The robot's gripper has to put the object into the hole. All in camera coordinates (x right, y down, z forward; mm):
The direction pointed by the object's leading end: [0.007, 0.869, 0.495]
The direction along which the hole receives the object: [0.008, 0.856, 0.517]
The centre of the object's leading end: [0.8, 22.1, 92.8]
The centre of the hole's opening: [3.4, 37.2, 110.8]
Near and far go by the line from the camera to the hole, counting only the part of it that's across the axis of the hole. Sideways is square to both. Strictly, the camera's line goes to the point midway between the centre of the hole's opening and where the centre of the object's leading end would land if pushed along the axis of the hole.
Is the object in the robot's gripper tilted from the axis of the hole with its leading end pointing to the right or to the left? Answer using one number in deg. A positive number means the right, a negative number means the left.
0.0
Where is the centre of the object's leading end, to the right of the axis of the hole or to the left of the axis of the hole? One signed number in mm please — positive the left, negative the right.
+2.4
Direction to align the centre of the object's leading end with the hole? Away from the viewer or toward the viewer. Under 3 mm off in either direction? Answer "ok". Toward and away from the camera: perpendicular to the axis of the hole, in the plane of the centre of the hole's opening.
away
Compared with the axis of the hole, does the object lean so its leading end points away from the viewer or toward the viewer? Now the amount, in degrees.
toward, 1.4°
